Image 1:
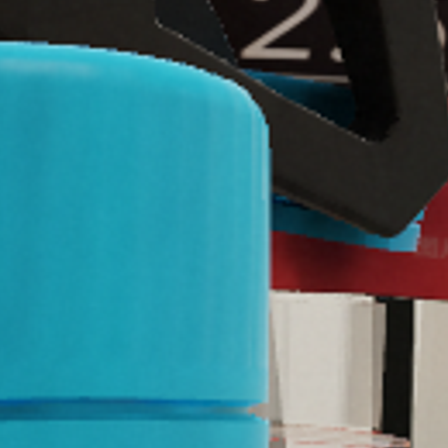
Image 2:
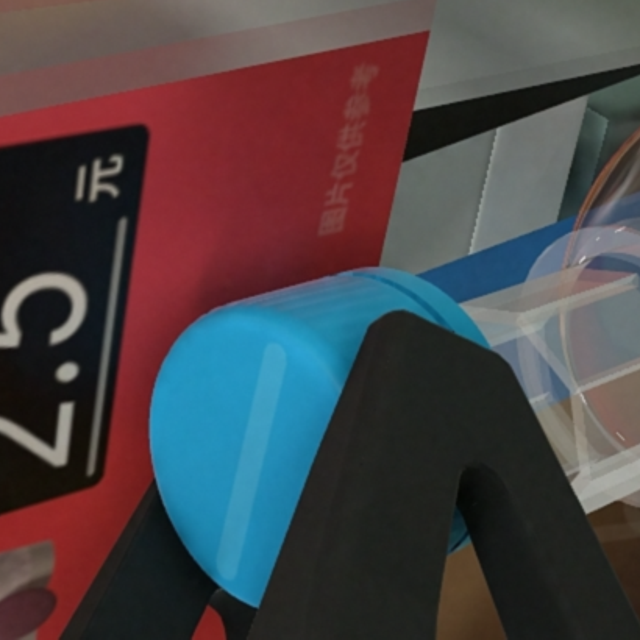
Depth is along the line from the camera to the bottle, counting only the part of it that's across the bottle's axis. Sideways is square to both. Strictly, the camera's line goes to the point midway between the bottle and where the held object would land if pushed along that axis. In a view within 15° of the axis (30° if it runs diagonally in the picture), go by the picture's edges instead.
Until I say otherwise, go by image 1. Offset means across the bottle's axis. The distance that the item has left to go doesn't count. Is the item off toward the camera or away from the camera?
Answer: away from the camera
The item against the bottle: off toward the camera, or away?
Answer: away
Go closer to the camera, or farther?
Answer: Closer.
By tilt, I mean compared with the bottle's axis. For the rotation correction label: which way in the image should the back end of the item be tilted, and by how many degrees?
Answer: Left, 8°
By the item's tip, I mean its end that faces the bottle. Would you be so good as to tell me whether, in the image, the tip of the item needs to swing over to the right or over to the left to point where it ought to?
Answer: It needs to swing 8° over to the right.
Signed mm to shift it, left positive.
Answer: 1.0 mm
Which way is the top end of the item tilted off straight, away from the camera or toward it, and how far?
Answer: Toward the camera, 10 degrees
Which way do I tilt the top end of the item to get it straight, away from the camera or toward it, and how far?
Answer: Away from the camera, 10 degrees
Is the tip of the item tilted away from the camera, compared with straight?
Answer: Yes
